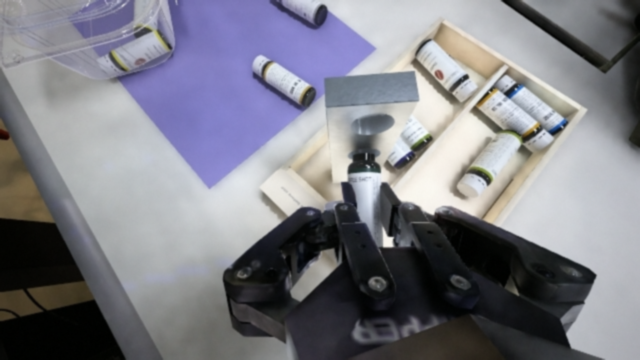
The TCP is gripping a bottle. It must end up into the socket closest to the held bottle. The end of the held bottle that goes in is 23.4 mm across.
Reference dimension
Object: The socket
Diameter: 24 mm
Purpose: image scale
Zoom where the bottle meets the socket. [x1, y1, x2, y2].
[310, 130, 430, 250]
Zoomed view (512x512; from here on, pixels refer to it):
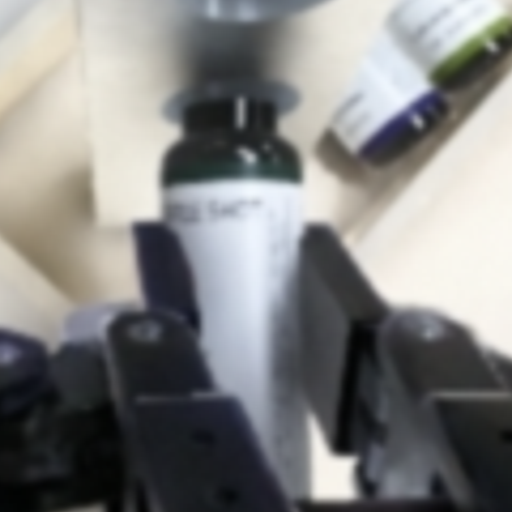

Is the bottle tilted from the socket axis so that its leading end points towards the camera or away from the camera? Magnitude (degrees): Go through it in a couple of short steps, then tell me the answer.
If it were straight, the bottle would be seen about 69° from end-on
It's seen about 79° from end-on
Its rear end leans 79 - 69 = 10° away from the camera, so its leading end points towards the camera
=> Towards, 10°

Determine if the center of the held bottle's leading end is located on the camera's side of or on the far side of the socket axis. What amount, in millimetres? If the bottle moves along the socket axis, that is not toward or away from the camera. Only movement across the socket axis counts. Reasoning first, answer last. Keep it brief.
Leading end at (228, 108), socket at (230, 106)
Gap along the axis ≈ 1.7 mm
Pushed straight in, it lands at (227, 99)
Its miss has a component of 7.1 px towards the camera
Scale that way ≈ 2.12 px/mm
Offset = 7.1 / 2.12 = 3.3 mm
=> Camera's side, 3.3 mm

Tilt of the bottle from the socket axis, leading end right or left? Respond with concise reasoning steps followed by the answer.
Leading end at (228, 108)
30 mm back along its center line: (232, 286)
If it were straight, that would be at (243, 282)
The difference has a component of 11.2 px left
At about 6.21 px/mm, that's 11.2 / 6.21 = 1.8 mm
Its rear end leans asin(1.8 / 30) = 3° that way, so its leading end points right
=> Right

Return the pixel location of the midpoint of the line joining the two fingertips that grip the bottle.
(225, 270)

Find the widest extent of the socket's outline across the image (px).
142 px

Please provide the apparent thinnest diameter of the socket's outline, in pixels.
50 px

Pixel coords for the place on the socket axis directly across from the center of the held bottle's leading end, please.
(231, 115)

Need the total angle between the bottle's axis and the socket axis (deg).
10°
